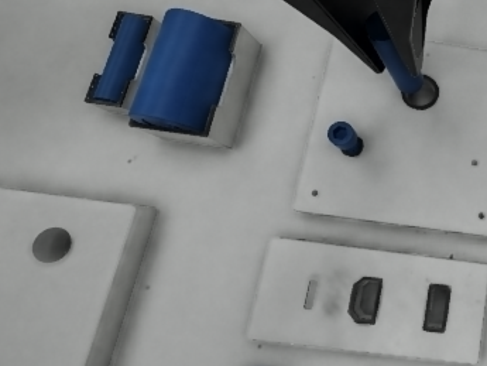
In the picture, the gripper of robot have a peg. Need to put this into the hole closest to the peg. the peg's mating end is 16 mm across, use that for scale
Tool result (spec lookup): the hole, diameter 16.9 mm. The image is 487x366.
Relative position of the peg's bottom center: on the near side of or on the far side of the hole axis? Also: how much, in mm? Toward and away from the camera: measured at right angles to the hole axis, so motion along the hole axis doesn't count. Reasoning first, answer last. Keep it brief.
Bottom at x=409, y=81, hole at x=420, y=91
Gap along the axis ≈ 4.1 mm
Pushed straight in, it lands at x=411, y=84
Its miss has a component of 9.3 px to the far side
Scale that way ≈ 1.61 px/mm
Offset = 9.3 / 1.61 = 5.8 mm
Answer: 5.8 mm to the far side
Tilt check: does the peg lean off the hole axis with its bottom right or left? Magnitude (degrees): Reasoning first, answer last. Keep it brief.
Bottom at x=409, y=81
30 mm back along its center line: x=396, y=51
If it were straight, that would be at x=400, y=51
The difference has a component of 4.5 px left
At about 2.08 px/mm, that's 4.5 / 2.08 = 2.2 mm
Its tail end leans asin(2.2 / 30) = 4° that way, so its bottom points right
Answer: 4° right
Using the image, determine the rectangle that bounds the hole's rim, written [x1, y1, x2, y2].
[405, 78, 434, 105]
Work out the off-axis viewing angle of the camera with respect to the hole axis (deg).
27
